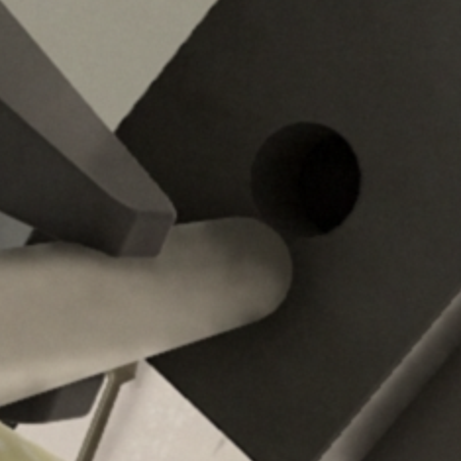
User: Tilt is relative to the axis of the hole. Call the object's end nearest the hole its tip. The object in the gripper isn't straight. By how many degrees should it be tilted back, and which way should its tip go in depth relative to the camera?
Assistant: 6°, tip toward the camera
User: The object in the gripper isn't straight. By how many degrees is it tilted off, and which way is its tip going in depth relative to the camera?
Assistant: 6°, tip away from the camera
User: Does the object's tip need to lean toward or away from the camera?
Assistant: It needs to lean toward the camera.
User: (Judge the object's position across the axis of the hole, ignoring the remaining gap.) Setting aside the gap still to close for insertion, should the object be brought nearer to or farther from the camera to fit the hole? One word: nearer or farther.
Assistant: nearer
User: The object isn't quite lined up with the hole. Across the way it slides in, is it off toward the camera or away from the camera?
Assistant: away
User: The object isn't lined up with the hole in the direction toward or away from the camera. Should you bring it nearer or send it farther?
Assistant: Nearer
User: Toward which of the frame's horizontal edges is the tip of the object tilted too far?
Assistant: Toward the top edge
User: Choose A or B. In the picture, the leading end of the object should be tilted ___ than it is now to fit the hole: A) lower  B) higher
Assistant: A
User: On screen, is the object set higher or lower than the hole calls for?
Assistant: lower
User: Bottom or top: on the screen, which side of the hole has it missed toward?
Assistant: bottom
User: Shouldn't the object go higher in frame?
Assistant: Yes
